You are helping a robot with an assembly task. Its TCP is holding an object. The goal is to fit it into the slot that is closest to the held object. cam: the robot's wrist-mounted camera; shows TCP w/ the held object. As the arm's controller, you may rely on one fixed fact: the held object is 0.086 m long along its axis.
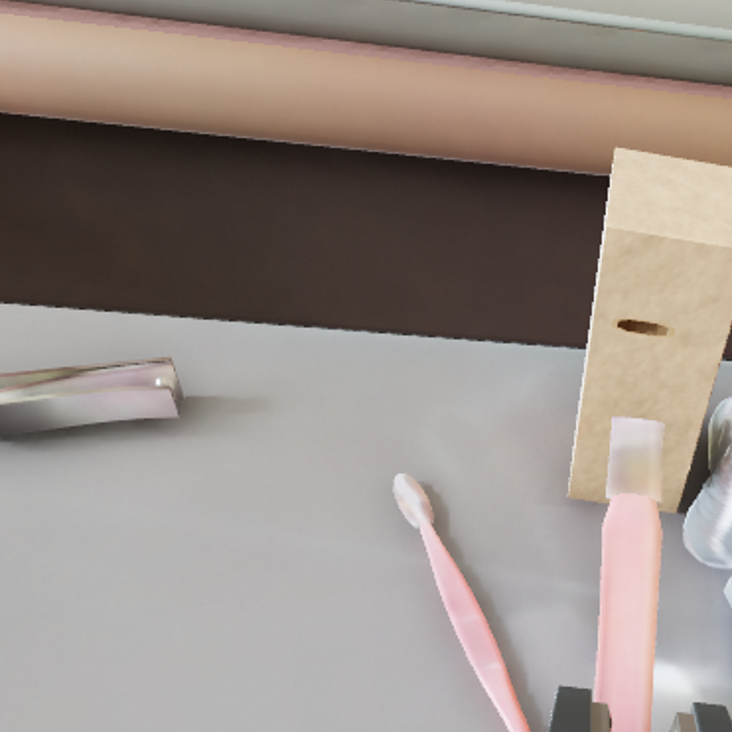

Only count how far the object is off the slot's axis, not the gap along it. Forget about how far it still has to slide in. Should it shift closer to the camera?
No

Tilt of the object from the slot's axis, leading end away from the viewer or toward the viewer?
Toward

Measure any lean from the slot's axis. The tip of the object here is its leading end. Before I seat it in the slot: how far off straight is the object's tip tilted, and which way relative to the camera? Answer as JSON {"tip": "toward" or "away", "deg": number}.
{"tip": "toward", "deg": 15}
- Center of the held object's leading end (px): (637, 421)
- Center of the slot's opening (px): (643, 327)
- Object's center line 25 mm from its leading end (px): (630, 560)
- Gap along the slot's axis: 31.4 mm
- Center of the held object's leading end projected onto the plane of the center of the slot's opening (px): (644, 312)
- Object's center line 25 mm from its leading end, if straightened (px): (631, 532)
